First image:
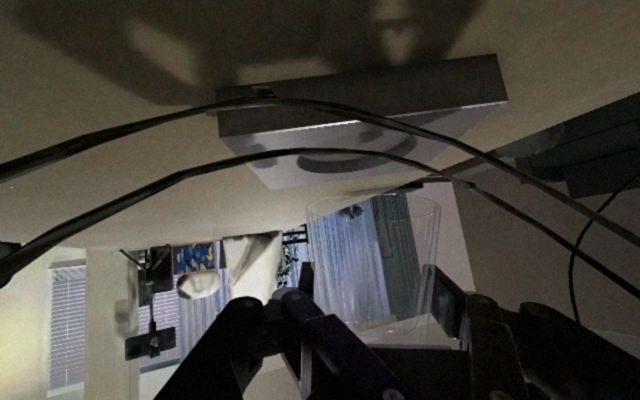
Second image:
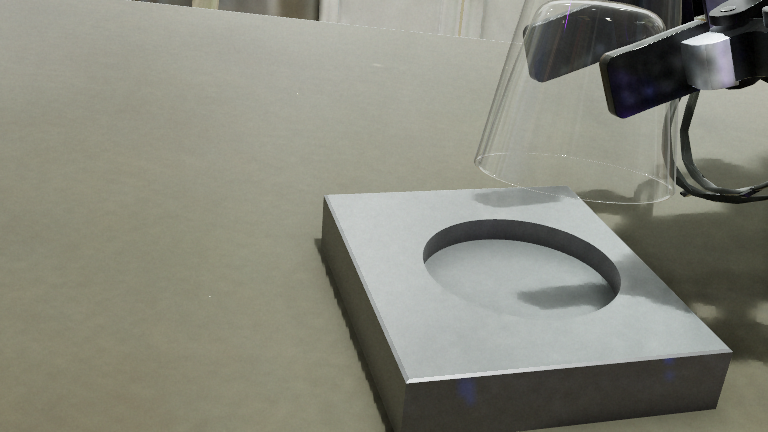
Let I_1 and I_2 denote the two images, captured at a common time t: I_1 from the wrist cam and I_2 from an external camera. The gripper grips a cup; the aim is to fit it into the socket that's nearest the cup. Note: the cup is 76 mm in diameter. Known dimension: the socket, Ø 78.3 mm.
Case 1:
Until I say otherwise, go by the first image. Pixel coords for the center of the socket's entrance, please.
[355, 156]

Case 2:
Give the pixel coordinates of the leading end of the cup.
[370, 210]

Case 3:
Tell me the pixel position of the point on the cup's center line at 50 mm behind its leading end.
[370, 301]

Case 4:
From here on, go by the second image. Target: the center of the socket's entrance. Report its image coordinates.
[520, 264]

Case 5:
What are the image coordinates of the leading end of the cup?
[572, 176]

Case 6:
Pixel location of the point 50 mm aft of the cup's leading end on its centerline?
[595, 44]

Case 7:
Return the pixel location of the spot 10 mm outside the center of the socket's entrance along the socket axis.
[524, 242]

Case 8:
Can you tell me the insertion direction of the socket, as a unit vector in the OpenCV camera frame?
[-0.08, 0.89, 0.45]

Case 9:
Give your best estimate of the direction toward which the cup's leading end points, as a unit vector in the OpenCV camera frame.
[-0.11, 0.95, 0.28]

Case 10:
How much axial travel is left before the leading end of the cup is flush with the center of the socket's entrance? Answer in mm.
38.2 mm

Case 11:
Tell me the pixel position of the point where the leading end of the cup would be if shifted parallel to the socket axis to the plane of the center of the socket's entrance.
[556, 262]

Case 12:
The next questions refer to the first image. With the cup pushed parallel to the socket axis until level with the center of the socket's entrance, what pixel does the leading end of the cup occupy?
[359, 148]

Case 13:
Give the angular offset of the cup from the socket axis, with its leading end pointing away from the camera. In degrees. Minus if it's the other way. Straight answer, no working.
+6

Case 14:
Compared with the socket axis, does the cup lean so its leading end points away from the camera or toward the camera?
away

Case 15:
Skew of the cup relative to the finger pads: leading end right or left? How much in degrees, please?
right, 1°

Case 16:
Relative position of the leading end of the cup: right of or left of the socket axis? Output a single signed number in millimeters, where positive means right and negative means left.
+3.3

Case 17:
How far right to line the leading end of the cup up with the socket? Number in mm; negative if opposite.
-3.3

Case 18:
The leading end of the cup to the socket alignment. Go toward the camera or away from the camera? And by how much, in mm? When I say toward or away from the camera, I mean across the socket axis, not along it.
away, 14.6 mm

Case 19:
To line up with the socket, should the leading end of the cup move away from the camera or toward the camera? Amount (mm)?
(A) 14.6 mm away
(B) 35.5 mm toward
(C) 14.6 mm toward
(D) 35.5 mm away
A

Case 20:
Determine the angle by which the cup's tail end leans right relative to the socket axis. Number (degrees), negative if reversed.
-9

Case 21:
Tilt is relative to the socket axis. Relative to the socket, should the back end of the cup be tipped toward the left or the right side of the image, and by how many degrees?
Toward the right side, 9 degrees

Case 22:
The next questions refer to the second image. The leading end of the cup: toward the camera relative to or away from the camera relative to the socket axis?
away

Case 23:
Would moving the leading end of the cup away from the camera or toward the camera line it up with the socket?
toward
